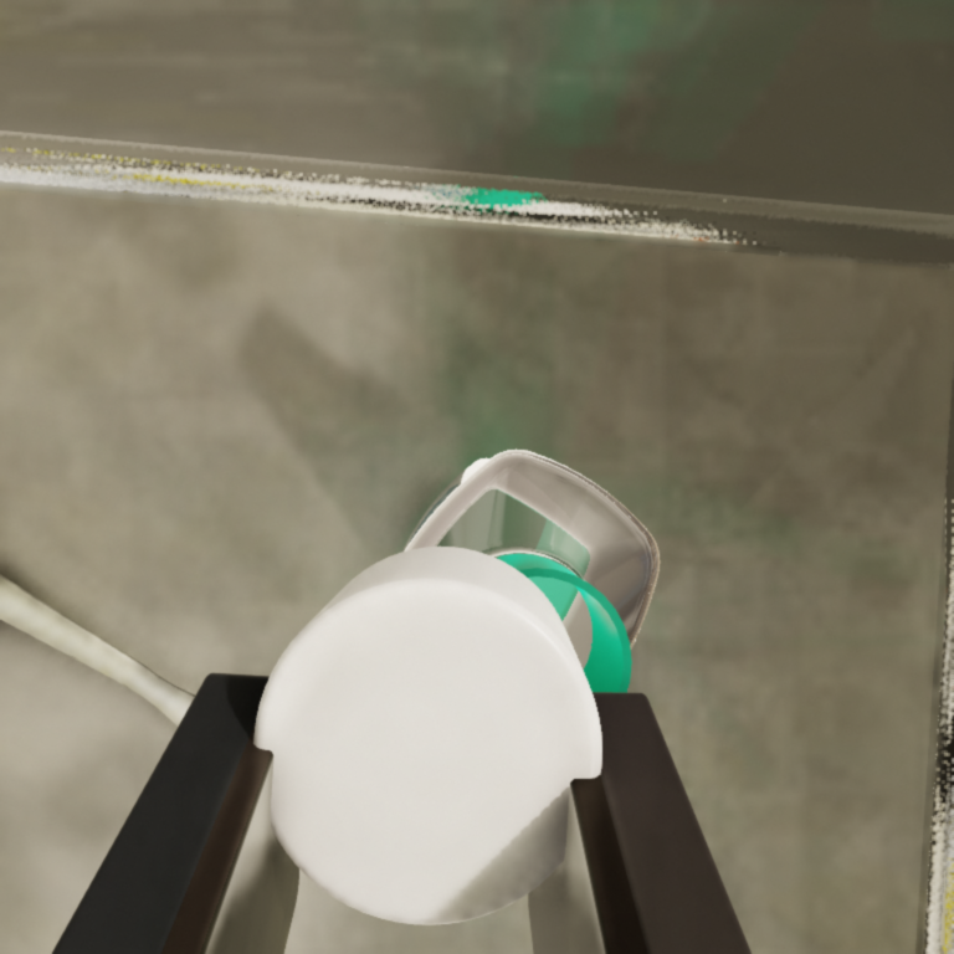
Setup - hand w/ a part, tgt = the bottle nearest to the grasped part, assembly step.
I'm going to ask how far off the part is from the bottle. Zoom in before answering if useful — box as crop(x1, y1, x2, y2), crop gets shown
crop(250, 374, 830, 954)
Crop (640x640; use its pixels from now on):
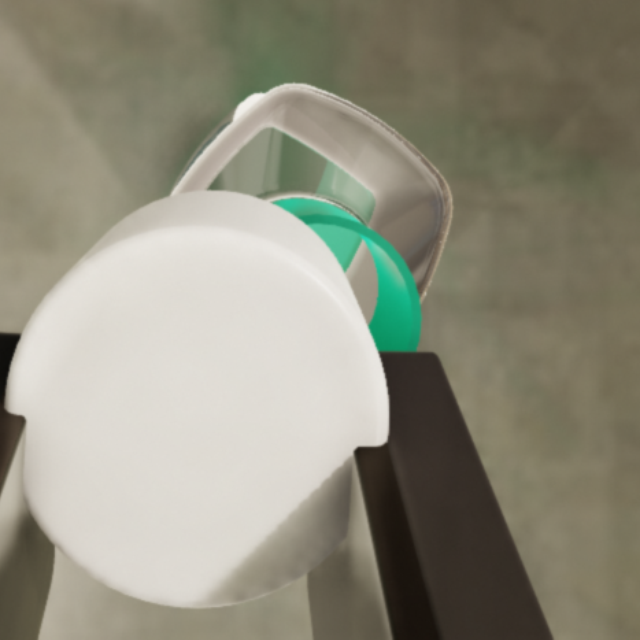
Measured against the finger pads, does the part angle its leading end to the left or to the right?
Right
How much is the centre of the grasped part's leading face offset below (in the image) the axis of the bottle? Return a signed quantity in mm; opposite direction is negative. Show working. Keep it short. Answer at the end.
Leading end at (211, 337), bottle at (316, 320)
Gap along the axis ≈ 13.6 mm
Pushed straight on, it lands at (208, 300)
Its miss has a component of 21.2 px toward the top of the picture
Scale that way ≈ 10.57 px/mm
Offset = 21.2 / 10.57 = 2.0 mm
So: -2.0
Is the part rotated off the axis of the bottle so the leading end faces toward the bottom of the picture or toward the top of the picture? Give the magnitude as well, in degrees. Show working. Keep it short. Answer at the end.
Leading end at (211, 337)
10 mm back along its center line: (203, 377)
If it were straight, that would be at (214, 374)
The difference has a component of 3.3 px toward the bottom of the picture
At about 14.7 px/mm, that's 3.3 / 14.7 = 0.2 mm
Its rear end leans asin(0.2 / 10) = 1° that way, so its leading end points toward the top of the picture
So: 1 degree up
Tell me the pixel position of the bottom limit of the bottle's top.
(316, 427)
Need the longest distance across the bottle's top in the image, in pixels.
215
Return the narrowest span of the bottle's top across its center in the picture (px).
208
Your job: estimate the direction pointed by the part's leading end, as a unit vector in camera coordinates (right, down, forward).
[0.01, -0.03, 1.00]
